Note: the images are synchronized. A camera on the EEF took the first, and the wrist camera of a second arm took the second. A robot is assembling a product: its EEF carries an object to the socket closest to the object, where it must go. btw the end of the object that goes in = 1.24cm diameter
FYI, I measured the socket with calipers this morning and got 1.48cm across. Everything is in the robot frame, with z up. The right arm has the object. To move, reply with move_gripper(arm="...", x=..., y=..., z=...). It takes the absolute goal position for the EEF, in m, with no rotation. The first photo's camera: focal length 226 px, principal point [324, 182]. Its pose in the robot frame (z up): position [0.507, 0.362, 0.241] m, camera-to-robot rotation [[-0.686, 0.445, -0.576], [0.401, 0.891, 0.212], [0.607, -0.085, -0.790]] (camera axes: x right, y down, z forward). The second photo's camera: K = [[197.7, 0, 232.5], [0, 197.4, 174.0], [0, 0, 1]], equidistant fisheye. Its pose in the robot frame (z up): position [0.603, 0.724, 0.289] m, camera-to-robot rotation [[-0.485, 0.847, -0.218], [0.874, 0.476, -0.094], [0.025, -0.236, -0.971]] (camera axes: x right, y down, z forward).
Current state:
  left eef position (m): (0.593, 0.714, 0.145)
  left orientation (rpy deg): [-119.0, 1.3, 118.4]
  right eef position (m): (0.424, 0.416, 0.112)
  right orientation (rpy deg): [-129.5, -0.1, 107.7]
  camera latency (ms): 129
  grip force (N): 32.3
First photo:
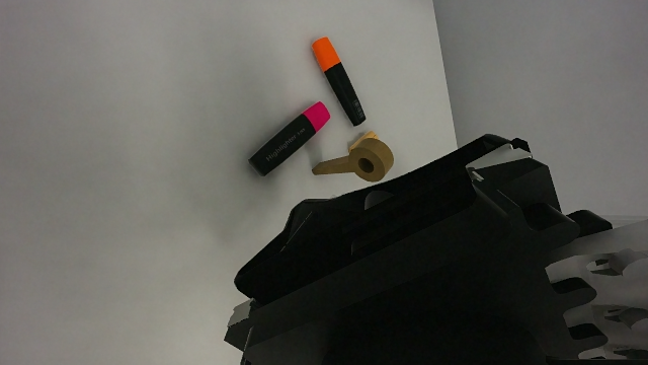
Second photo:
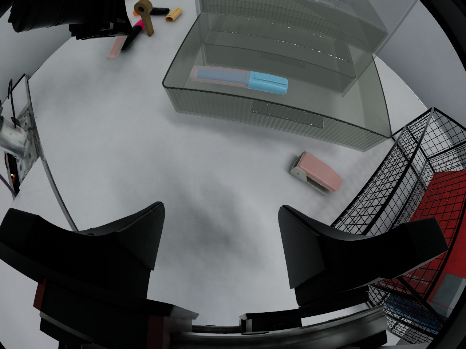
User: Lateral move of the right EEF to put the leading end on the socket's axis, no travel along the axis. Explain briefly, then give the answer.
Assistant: Now at (0.424, 0.416, 0.112)
Move by (0.000, -0.001, -0.003)
x: 0.424 + 0.000 = 0.424
y: 0.416 - 0.001 = 0.415
z: 0.112 - 0.003 = 0.109
Final answer: move_gripper(arm="right", x=0.424, y=0.415, z=0.109)
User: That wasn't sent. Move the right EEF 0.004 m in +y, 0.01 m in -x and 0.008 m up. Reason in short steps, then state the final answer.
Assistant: Now at (0.424, 0.416, 0.112)
Move by (-0.010, 0.004, 0.008)
x: 0.424 - 0.010 = 0.414
y: 0.416 + 0.004 = 0.420
z: 0.112 + 0.008 = 0.120
Final answer: move_gripper(arm="right", x=0.414, y=0.420, z=0.120)
